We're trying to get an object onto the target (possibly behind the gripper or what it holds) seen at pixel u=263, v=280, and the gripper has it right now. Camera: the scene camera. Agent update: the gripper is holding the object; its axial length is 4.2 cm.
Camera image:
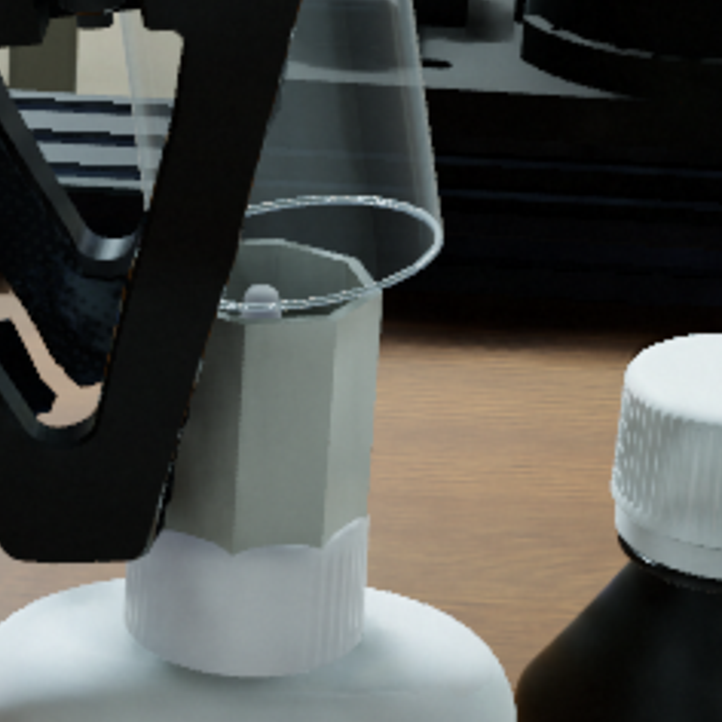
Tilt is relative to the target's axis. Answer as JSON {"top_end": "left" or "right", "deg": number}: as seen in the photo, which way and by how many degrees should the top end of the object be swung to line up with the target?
{"top_end": "right", "deg": 10}

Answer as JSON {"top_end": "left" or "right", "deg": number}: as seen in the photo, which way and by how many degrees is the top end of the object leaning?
{"top_end": "left", "deg": 10}

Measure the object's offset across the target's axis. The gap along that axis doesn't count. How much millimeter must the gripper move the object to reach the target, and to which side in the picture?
3.6 mm to the left
